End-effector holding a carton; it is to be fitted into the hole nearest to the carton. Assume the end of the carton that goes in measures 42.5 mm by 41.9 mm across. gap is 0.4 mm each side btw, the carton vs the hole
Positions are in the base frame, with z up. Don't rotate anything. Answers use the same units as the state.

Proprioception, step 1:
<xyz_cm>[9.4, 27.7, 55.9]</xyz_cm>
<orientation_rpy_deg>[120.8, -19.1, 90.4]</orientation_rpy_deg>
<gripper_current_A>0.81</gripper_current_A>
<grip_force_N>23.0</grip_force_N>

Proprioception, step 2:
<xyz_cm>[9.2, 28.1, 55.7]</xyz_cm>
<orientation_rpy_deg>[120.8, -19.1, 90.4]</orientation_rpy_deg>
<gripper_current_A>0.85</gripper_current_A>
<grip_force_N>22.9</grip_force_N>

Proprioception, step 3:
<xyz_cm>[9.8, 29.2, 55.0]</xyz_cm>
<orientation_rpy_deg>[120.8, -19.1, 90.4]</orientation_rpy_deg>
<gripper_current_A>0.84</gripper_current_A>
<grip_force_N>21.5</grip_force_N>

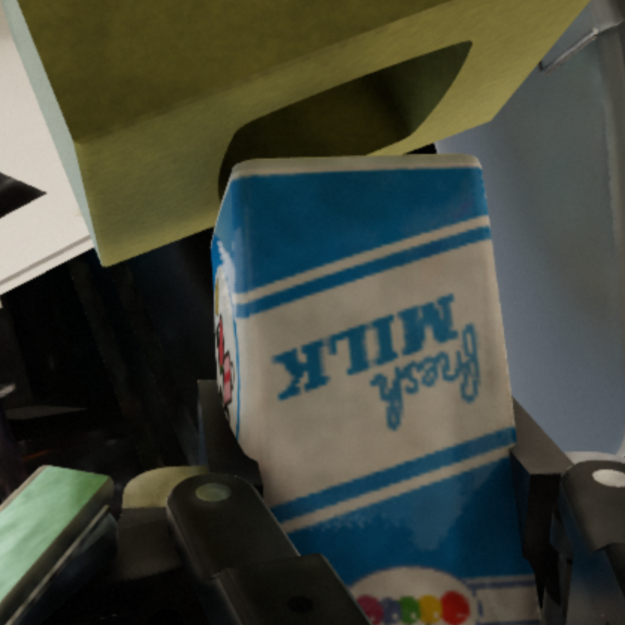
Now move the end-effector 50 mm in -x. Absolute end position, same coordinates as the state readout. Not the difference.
[4.8, 29.2, 55.0]
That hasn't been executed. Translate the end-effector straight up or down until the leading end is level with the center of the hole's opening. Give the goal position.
[9.8, 29.2, 54.0]
